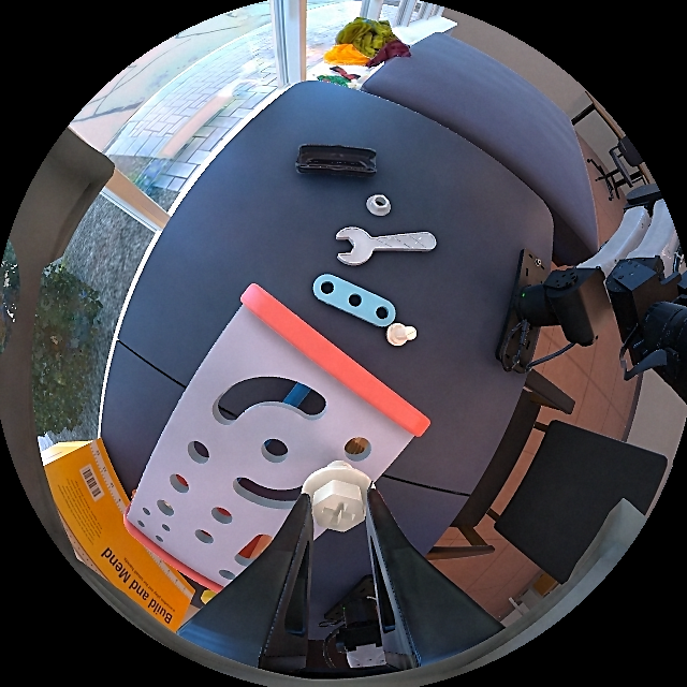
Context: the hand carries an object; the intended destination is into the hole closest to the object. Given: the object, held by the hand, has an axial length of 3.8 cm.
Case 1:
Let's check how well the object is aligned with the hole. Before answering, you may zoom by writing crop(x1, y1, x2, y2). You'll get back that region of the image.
crop(260, 420, 390, 550)
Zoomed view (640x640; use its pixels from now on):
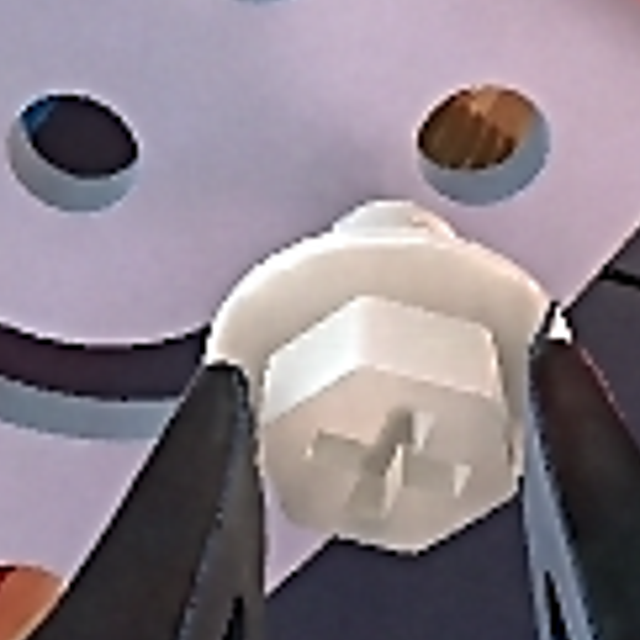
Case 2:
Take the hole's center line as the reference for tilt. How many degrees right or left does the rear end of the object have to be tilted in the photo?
5.0° right.
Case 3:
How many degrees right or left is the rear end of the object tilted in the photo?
5.0° left.
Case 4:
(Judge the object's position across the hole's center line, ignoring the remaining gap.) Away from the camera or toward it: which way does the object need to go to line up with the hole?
toward
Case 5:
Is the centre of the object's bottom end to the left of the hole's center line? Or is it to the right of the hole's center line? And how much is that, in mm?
Left, 13 mm
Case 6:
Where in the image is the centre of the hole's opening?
(483, 147)
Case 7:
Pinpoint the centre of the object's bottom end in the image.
(388, 245)
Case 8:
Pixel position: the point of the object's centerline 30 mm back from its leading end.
(384, 410)
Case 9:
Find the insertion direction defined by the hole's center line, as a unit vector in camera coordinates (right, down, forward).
[-0.10, 0.00, 1.00]
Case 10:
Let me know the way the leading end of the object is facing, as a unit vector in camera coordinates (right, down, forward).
[-0.01, -0.01, 1.00]
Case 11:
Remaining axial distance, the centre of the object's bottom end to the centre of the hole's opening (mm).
9 mm
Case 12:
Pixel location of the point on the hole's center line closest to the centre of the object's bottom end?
(495, 181)
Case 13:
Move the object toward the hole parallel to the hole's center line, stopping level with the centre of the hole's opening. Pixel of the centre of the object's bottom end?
(382, 208)
